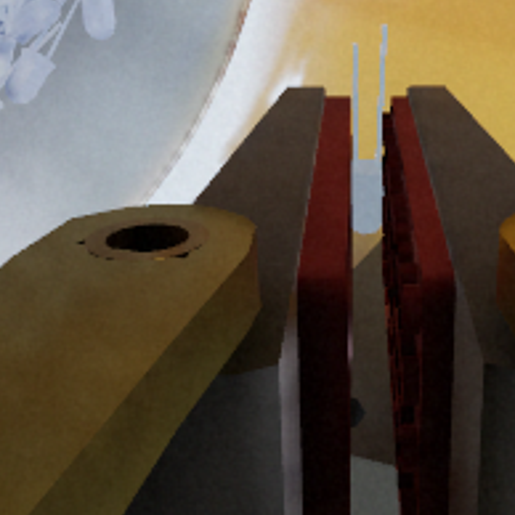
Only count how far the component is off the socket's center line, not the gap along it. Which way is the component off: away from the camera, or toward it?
toward
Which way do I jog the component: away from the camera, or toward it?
away
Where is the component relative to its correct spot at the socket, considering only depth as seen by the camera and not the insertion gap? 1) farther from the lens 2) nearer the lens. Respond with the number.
2
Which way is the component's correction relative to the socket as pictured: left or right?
Left
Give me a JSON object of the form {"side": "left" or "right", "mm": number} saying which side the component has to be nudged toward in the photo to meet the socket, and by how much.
{"side": "left", "mm": 3.9}
